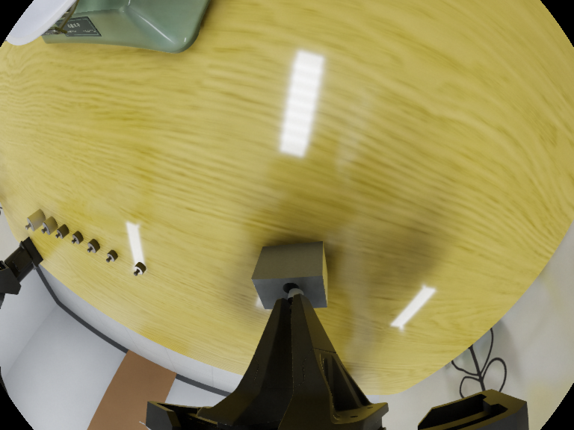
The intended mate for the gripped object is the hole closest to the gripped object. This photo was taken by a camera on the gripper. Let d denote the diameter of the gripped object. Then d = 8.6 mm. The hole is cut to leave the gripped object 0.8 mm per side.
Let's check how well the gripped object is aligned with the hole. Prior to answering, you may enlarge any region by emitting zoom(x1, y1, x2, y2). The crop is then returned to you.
zoom(230, 250, 330, 350)
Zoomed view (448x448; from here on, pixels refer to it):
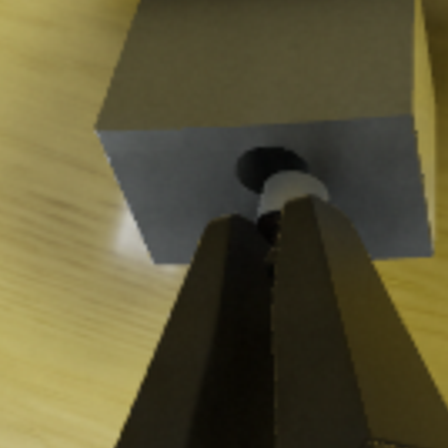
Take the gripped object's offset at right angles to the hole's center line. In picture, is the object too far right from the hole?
Yes
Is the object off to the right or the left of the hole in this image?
The right
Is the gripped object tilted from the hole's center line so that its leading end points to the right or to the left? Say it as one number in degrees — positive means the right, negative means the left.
3
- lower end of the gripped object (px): (296, 190)
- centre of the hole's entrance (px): (272, 172)
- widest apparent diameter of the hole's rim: 76 px
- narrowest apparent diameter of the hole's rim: 50 px
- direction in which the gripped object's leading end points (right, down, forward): [0.18, -0.50, 0.85]
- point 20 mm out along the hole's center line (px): (253, 292)
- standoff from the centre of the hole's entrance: 1.9 mm
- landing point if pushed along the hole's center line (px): (297, 179)
